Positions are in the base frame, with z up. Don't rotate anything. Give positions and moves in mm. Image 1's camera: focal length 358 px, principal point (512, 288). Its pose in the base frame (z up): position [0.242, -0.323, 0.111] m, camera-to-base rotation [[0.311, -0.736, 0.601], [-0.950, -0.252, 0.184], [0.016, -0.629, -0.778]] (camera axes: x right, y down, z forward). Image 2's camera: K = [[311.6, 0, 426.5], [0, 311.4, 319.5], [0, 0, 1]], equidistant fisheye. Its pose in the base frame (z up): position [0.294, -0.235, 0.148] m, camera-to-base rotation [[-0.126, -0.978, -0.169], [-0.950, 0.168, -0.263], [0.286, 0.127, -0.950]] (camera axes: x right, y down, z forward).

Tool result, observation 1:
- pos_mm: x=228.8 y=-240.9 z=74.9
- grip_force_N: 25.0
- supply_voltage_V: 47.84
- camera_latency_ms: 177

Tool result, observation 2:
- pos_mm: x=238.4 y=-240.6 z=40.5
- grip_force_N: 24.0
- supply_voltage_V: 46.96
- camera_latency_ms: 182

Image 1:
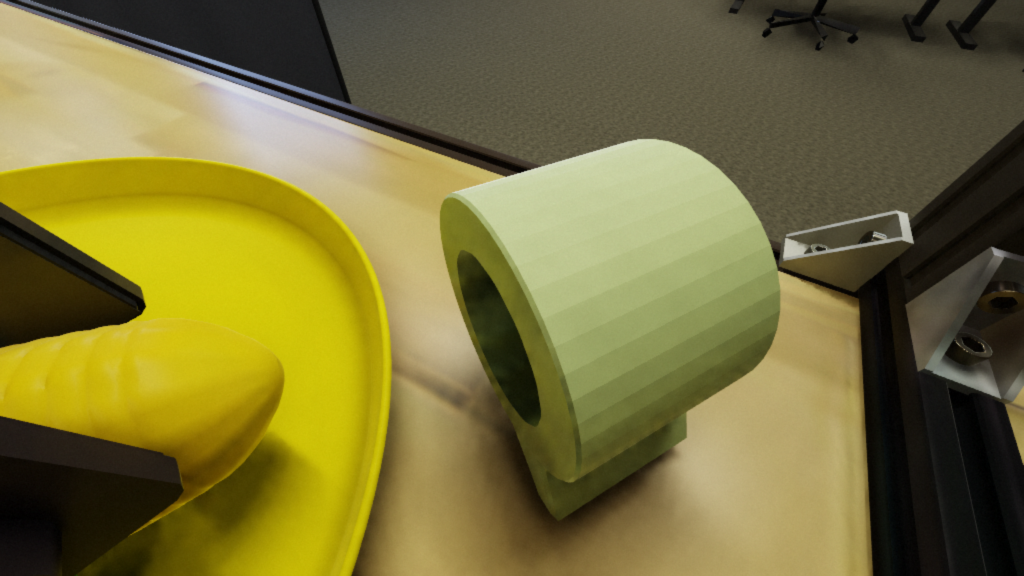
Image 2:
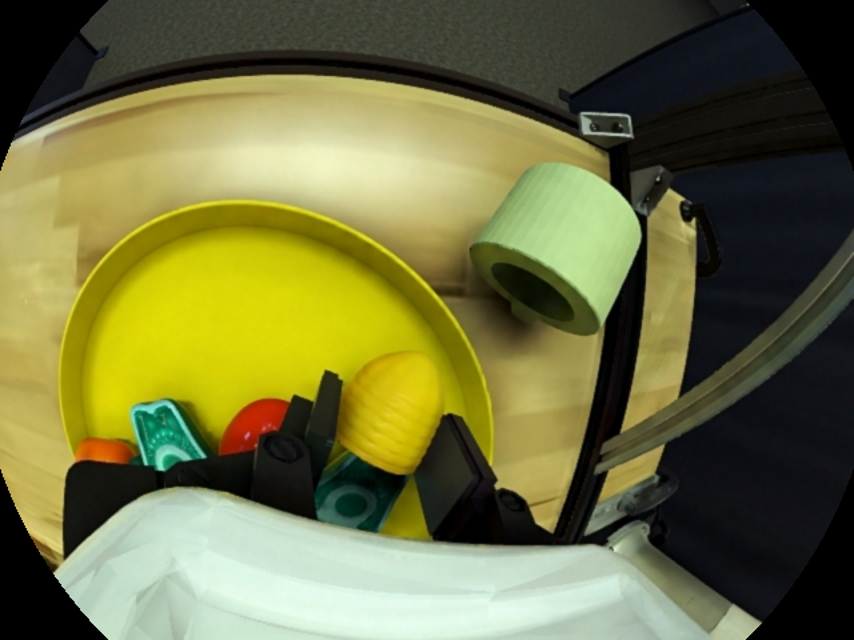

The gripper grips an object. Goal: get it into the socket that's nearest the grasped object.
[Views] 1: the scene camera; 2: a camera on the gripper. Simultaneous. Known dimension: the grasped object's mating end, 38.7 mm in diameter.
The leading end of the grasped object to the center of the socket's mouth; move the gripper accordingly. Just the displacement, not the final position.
x=17.8 y=-44.6 z=8.3
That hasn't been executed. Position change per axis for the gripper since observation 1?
x=9.6 y=0.3 z=-34.4
